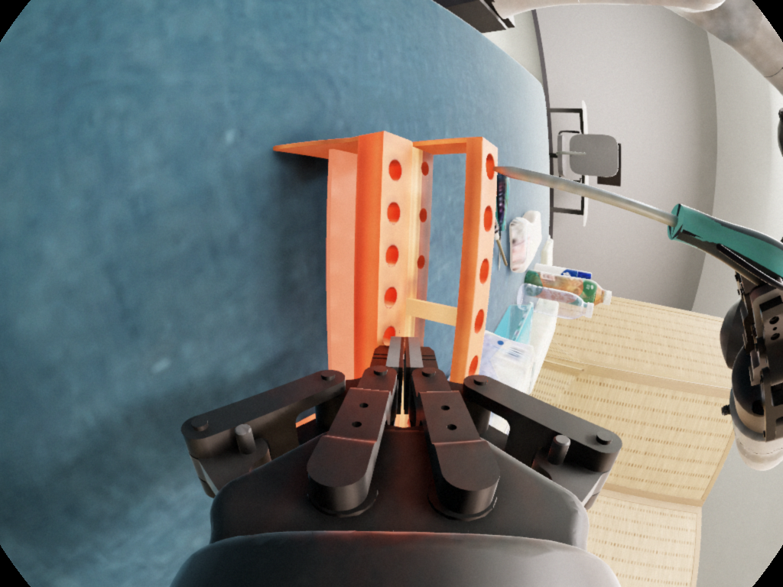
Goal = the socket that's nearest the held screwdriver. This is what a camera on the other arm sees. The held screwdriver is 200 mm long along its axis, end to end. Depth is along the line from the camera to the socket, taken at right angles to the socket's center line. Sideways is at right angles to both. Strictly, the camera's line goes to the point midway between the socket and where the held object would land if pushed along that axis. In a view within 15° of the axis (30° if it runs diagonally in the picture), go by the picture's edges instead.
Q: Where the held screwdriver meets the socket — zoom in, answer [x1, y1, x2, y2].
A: [460, 110, 560, 210]
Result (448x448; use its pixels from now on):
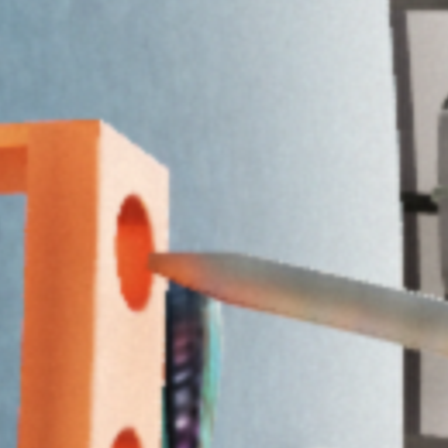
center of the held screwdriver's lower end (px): x=148, y=260
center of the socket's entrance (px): x=136, y=253
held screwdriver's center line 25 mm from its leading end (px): x=380, y=312
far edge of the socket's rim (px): x=155, y=253
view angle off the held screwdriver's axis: 82 deg
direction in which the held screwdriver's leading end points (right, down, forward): [-0.90, -0.27, 0.35]
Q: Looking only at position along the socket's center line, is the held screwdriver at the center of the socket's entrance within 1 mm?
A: yes
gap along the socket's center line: 0.8 mm
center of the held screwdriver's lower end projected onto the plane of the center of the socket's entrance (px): x=141, y=260
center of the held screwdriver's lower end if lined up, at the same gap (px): x=143, y=253
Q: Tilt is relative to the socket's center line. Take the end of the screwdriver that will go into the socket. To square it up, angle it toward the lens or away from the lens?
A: Away from the lens
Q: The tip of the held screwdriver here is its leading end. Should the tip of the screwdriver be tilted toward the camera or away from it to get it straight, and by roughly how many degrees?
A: Away from the camera, 11°
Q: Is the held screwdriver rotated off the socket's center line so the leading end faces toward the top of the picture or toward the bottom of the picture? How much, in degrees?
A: up, 11 deg
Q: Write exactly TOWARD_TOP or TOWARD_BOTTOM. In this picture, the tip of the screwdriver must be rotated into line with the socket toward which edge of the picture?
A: TOWARD_BOTTOM
